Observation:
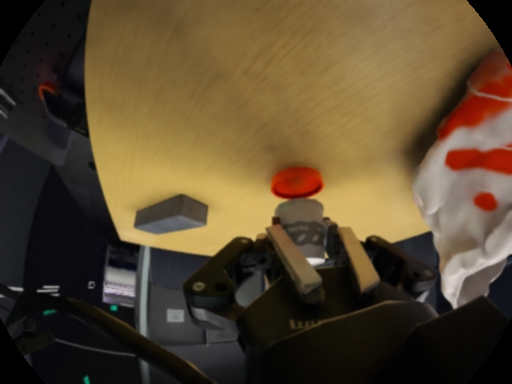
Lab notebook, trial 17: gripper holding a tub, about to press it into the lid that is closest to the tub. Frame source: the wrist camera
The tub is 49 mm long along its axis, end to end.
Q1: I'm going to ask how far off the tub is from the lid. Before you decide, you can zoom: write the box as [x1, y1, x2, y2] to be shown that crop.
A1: [250, 180, 360, 290]
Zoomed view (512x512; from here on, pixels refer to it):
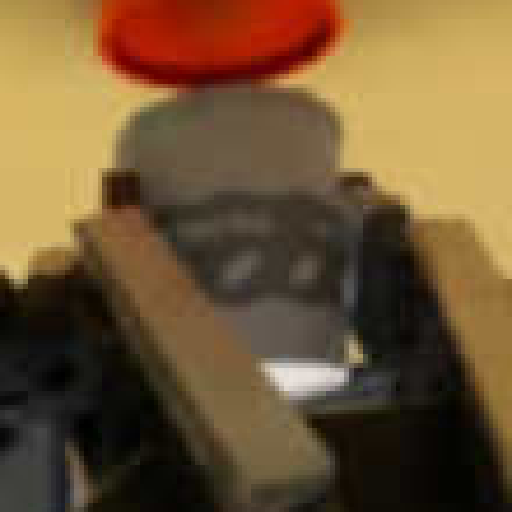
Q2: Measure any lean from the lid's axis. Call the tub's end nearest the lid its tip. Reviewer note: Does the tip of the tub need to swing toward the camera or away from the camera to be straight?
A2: The tip needs to swing 7° toward the camera.
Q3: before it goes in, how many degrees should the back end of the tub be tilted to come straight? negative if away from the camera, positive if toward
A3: -7°
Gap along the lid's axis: 22 mm
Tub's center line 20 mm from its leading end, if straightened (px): (237, 239)
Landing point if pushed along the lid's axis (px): (219, 42)
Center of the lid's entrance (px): (221, 42)
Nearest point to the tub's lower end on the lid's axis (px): (231, 140)
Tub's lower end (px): (229, 140)
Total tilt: 7 degrees
